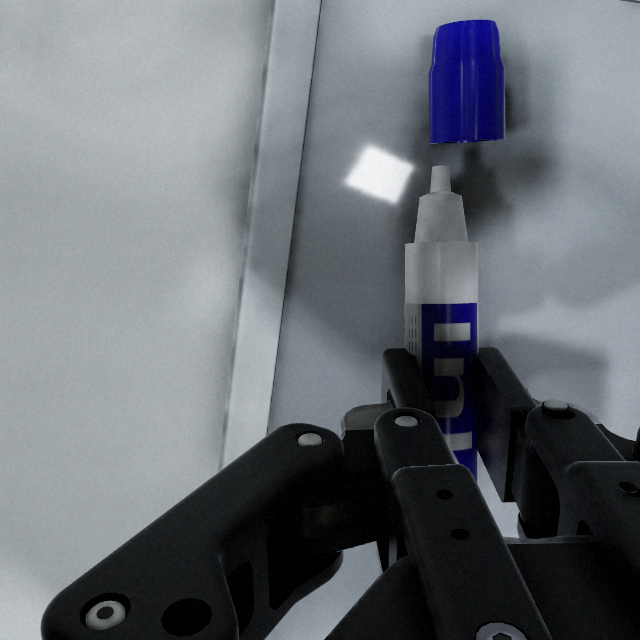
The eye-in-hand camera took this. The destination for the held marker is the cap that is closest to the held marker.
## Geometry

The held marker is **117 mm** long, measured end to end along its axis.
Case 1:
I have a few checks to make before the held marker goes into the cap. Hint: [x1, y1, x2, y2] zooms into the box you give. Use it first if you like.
[320, 100, 580, 360]
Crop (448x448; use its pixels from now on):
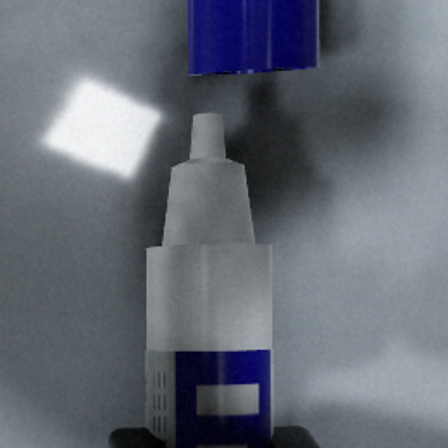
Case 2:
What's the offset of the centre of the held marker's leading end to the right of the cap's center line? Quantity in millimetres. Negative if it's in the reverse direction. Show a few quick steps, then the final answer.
Leading end at [207, 115], cap at [253, 71]
Gap along the axis ≈ 5.8 mm
Pushed straight in, it lands at [207, 72]
Its miss has a component of 46.2 px to the left
Scale that way ≈ 7.22 px/mm
Offset = 46.2 / 7.22 = 6.4 mm
Final answer: -6.4
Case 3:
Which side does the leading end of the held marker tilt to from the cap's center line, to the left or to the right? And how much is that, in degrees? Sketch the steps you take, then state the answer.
Leading end at [207, 115]
30 mm back along its center line: [208, 329]
If it were straight, that would be at [210, 325]
The difference has a component of 2.0 px to the left
At about 7.06 px/mm, that's 2.0 / 7.06 = 0.3 mm
Its rear end leans asin(0.3 / 30) = 1° that way, so its leading end points to the right
Final answer: right, 1°
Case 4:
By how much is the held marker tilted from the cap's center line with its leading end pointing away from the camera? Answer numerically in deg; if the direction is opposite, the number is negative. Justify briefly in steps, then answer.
If it were straight, the held marker would be seen about 90° from end-on
It's seen about 81° from end-on
Its rear end leans 90 - 81 = 9° nearer to the camera, so its leading end points further from the camera
Final answer: 9
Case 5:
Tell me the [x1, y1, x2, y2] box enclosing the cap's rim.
[200, 67, 306, 74]
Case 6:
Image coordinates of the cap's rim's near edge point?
[254, 69]
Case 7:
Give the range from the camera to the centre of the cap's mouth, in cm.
17.6 cm
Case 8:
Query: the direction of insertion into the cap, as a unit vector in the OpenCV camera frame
[-0.05, -0.97, -0.22]
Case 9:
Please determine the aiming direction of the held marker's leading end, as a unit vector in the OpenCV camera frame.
[-0.01, -1.00, -0.06]
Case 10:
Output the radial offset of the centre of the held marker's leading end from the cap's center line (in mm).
9.0 mm
